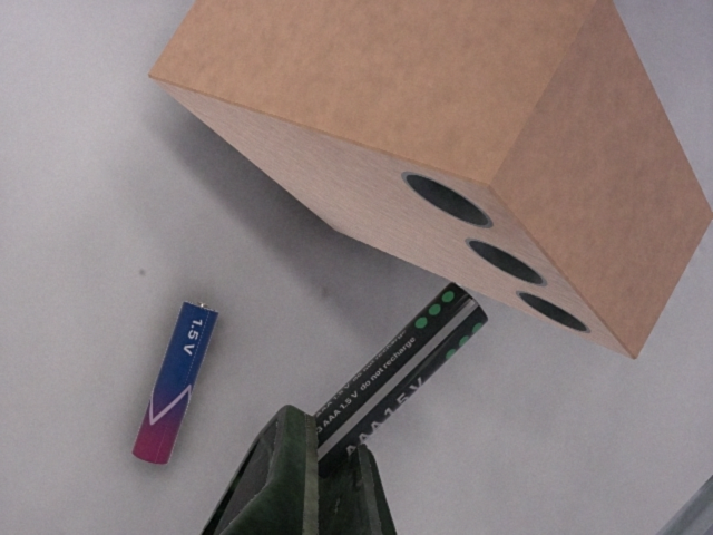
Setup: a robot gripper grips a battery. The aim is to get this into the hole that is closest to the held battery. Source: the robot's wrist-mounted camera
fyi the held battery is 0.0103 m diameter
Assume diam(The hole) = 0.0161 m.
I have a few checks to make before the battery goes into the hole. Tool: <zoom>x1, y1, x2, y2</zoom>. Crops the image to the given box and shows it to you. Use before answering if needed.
<zoom>260, 150, 600, 490</zoom>
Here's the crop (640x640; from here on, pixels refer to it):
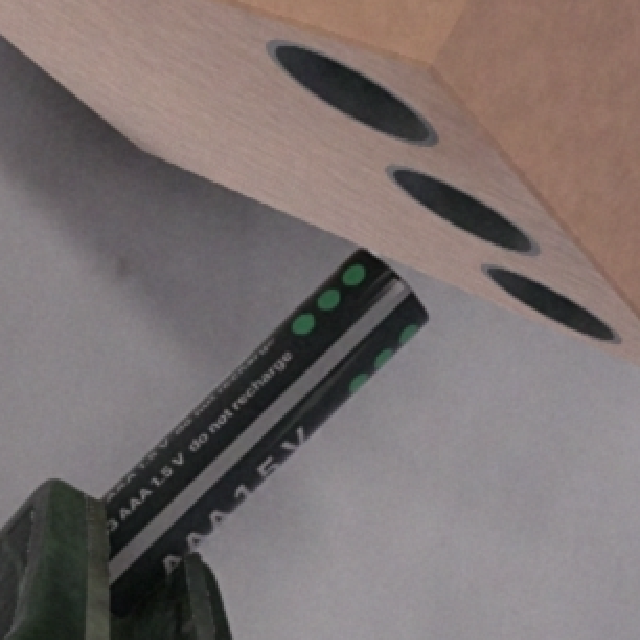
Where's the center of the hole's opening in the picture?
(461, 211)
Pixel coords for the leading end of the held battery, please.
(397, 281)
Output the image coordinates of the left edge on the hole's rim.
(393, 172)
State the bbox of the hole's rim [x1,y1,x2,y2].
[393, 169, 532, 251]
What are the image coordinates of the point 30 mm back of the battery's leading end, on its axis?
(184, 488)
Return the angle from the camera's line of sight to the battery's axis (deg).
81°
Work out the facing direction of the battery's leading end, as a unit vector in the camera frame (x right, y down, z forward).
[0.72, -0.69, 0.09]
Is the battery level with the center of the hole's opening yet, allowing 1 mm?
no
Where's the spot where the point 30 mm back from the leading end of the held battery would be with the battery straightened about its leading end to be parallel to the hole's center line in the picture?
(248, 540)
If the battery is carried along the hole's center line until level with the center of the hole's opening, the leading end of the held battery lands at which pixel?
(445, 196)
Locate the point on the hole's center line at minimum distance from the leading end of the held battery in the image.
(414, 294)
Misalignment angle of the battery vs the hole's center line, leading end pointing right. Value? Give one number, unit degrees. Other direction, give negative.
16
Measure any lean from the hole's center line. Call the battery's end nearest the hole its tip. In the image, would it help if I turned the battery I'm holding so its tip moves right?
No
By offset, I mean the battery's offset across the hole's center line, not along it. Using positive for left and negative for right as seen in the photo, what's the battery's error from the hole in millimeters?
+2.2 mm
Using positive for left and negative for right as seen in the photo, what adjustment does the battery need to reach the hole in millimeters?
-2.2 mm
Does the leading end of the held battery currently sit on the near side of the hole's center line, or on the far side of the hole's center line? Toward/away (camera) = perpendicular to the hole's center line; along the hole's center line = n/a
near side
